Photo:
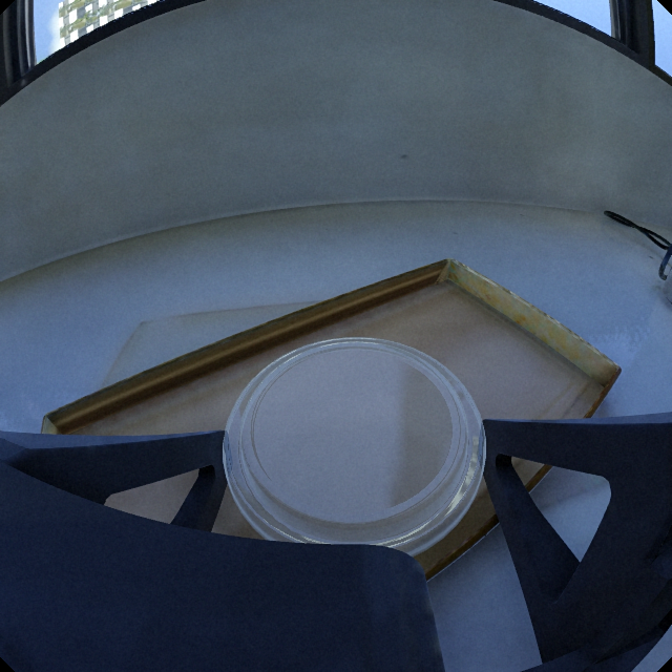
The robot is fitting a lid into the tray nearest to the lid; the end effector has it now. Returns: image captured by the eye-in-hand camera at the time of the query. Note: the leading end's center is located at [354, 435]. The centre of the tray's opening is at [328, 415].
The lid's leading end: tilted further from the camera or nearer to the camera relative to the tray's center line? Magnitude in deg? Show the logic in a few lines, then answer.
If it were straight, the lid would be seen about 32° from end-on
It's seen about 32° from end-on
Its upper end leans 32 - 32 = 0°
Answer: 0 deg

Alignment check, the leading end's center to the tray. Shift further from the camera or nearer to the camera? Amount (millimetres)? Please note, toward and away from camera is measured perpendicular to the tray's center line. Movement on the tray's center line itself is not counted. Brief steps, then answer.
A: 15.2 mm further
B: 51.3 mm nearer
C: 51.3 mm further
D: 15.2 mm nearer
Leading end at [354, 435], tray at [328, 415]
Gap along the axis ≈ 7.8 mm
Pushed straight in, it lands at [354, 447]
Its miss has a component of 34.3 px nearer to the camera
Scale that way ≈ 2.26 px/mm
Offset = 34.3 / 2.26 = 15.2 mm
Answer: A
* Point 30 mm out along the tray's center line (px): [320, 358]
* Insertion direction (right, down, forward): [0.06, 0.77, 0.64]
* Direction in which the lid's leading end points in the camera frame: [0.05, 0.76, 0.65]
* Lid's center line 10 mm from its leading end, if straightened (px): [353, 418]
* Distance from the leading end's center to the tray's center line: 17.4 mm
